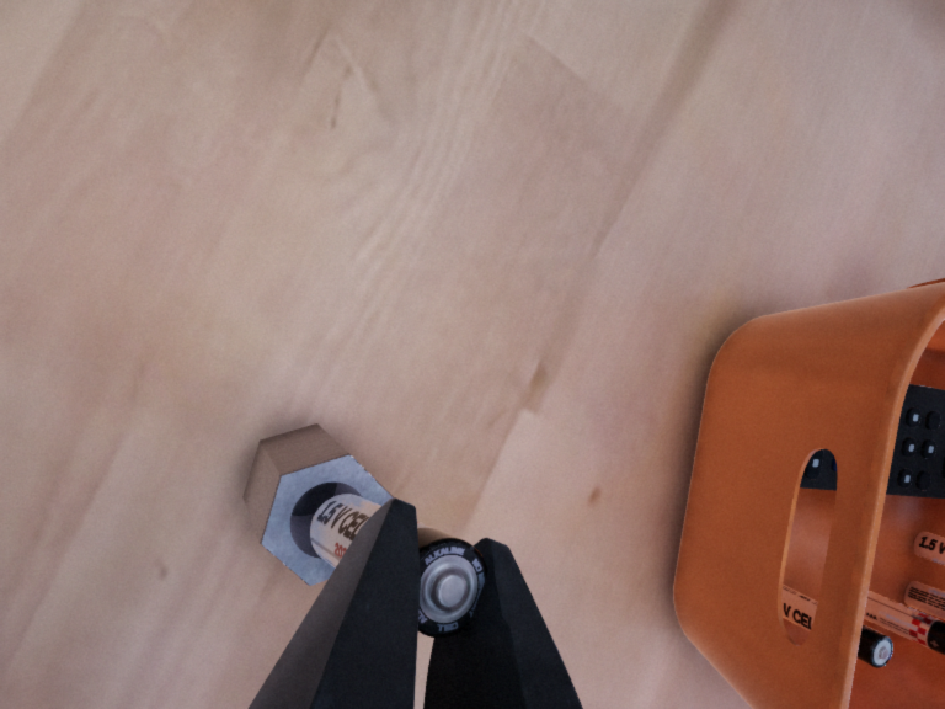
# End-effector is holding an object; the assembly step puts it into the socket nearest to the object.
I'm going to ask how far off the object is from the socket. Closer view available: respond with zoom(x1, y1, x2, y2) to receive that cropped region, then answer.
zoom(200, 410, 470, 680)
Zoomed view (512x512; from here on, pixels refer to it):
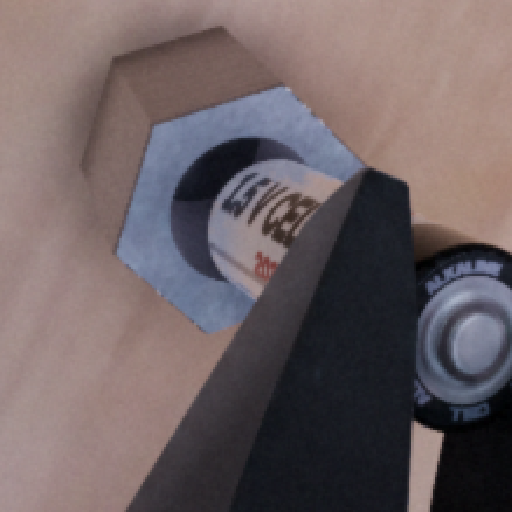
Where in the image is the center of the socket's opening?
[245, 209]
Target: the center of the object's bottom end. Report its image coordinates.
[271, 224]
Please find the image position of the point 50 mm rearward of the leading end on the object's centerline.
[477, 343]
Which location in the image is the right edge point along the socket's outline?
[318, 200]
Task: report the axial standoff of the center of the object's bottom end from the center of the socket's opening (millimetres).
8.6 mm
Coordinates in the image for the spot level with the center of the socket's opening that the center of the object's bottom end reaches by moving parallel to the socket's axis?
[253, 200]
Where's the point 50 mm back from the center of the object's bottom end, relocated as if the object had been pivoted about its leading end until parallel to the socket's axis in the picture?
[427, 441]
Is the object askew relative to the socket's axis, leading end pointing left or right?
Left
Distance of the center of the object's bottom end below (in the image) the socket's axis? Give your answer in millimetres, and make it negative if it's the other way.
-1.0
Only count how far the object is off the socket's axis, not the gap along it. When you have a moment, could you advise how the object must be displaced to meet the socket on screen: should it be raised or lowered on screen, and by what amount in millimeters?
Lowered, 1.0 mm
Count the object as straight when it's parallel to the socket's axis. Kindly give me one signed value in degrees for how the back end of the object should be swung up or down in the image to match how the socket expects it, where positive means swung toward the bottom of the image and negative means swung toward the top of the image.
+8°
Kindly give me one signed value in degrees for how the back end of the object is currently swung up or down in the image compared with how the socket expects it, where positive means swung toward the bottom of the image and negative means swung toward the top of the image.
-8°
